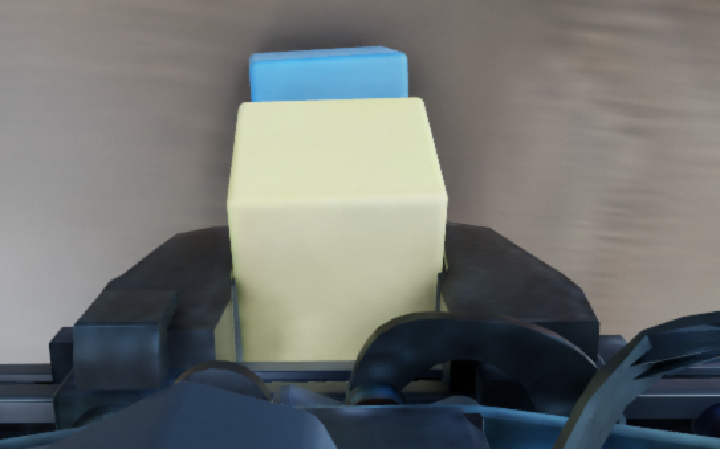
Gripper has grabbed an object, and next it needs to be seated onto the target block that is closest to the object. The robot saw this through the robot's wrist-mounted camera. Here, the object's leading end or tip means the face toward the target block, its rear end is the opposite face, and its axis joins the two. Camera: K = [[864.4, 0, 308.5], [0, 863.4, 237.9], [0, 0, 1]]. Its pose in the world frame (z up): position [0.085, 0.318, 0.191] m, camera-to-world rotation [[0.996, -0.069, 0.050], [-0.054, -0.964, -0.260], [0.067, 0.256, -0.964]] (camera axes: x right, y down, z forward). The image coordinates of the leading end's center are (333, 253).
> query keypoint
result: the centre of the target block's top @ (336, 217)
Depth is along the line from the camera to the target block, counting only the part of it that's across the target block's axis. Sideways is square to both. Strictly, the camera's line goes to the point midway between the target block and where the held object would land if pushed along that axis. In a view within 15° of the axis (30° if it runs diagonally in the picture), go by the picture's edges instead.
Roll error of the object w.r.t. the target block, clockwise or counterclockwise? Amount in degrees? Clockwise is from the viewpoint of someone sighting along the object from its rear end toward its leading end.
1 degree clockwise
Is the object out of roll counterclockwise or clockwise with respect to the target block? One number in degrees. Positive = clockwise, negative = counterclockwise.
1
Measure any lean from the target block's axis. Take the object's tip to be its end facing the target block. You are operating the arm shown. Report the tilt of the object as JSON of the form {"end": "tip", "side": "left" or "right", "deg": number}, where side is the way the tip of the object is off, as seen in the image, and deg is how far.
{"end": "tip", "side": "right", "deg": 10}
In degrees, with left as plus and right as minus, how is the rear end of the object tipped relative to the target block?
+10°
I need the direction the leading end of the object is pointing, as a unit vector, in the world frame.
[0.07, 0.35, -0.93]
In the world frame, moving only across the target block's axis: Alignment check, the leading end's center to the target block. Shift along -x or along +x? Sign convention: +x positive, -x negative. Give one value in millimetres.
2
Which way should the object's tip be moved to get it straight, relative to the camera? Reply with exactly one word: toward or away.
away
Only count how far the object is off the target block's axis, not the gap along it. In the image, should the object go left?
No
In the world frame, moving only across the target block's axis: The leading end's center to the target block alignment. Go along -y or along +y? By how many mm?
3 mm +y
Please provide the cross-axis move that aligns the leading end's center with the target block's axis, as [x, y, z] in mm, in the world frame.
[2.2, 3.1, 0.0]
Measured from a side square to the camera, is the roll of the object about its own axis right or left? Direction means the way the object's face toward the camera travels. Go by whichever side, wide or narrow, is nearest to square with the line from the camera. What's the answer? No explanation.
Right
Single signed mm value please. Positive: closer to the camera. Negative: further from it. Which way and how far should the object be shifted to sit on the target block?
2
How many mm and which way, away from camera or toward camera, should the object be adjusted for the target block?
2 mm toward the camera.
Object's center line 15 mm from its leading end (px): (335, 308)
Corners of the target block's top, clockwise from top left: (247, 60), (409, 50), (416, 359), (269, 370)
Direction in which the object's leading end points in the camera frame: [-0.01, -0.59, 0.81]
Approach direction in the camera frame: [-0.07, -0.26, 0.96]
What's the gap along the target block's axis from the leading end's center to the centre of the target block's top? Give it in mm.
Unclear when looking along the axis: roughly 8 to 25 mm. A look from the side would help.
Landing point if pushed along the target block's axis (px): (326, 233)
